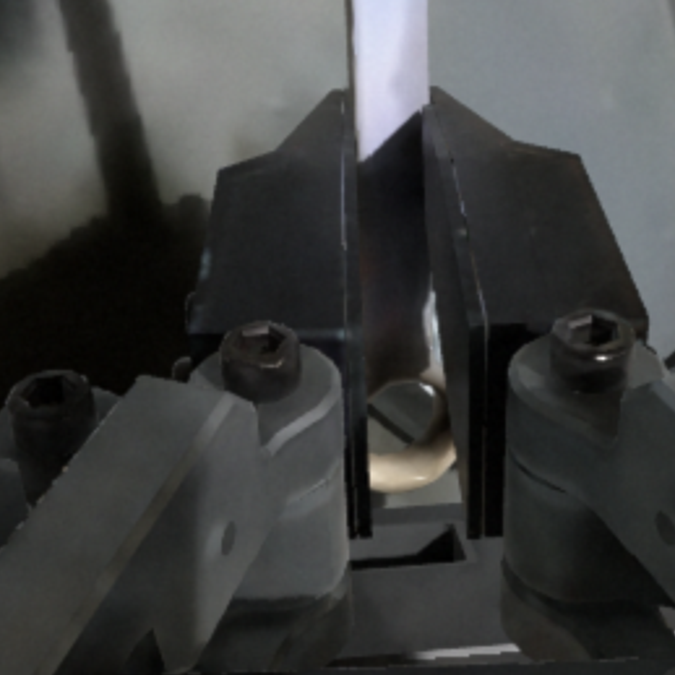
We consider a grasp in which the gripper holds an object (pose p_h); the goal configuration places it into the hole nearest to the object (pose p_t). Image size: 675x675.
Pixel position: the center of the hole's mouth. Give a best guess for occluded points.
(377, 546)
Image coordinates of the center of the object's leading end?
(396, 482)
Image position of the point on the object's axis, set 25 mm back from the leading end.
(391, 284)
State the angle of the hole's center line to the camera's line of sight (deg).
59 deg
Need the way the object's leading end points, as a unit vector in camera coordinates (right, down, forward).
[0.05, 0.96, 0.28]
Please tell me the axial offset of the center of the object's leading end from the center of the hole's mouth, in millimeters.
8.7 mm
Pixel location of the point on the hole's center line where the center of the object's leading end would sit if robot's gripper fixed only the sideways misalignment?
(375, 482)
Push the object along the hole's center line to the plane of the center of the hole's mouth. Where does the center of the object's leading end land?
(398, 546)
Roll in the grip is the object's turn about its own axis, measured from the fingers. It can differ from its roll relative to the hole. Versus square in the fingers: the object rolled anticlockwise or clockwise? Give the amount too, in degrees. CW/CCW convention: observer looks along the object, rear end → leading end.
anticlockwise, 17 deg
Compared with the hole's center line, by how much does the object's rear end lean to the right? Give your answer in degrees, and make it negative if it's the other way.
0
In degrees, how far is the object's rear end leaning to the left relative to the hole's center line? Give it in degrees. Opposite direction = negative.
0
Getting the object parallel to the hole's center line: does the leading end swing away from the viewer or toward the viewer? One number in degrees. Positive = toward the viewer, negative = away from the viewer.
1
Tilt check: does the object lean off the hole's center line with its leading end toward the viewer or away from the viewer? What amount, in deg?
away, 1 deg
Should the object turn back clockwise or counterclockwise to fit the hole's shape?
clockwise
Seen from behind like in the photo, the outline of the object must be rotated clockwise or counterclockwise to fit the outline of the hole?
clockwise
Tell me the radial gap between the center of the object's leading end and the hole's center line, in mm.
2.5 mm
